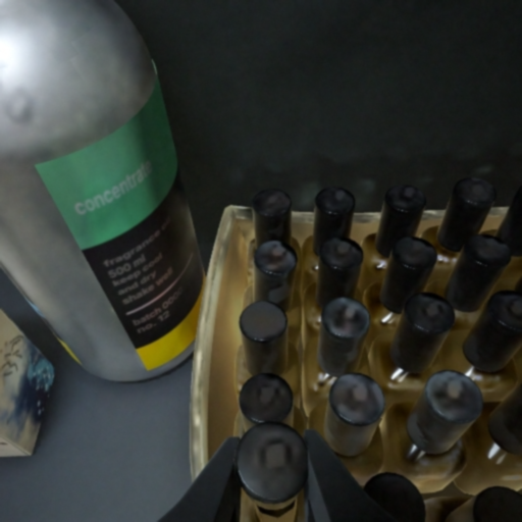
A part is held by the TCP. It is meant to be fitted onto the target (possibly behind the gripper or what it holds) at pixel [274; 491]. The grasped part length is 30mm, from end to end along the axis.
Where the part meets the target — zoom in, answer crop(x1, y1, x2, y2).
crop(190, 372, 340, 522)
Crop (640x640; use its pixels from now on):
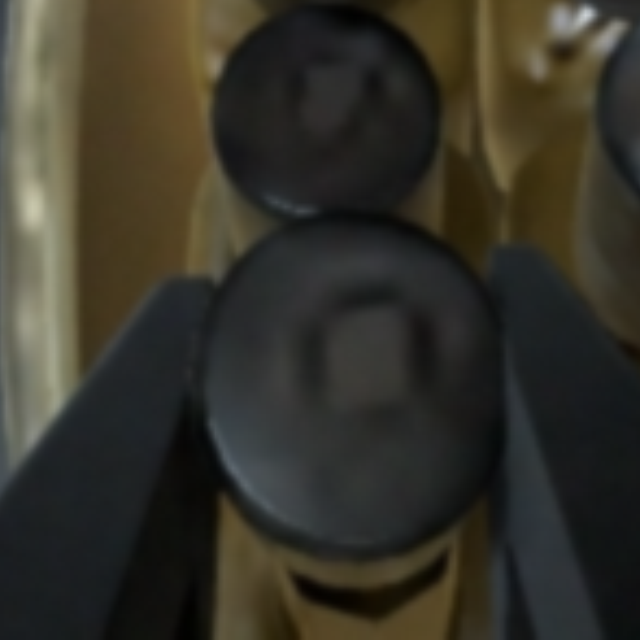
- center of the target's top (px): [362, 511]
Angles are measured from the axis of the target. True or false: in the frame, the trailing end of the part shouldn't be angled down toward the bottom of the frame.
True
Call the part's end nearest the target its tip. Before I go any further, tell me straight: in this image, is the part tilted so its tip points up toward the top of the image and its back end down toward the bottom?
Yes
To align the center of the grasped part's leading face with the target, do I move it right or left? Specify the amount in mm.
0 mm
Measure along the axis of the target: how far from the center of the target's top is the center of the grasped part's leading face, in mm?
Can't tell exactly when looking along the axis: about 0 to 6 mm. A side view would help.
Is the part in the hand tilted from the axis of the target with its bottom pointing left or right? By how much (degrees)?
left, 1 deg
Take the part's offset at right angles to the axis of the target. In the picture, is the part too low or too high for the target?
It's too high in the picture.
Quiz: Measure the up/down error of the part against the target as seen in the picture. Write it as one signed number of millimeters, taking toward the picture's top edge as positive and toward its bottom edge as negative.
+3 mm
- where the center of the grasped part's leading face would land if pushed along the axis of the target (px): [356, 449]
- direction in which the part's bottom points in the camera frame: [0.03, 0.51, 0.86]
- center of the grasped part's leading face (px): [355, 440]
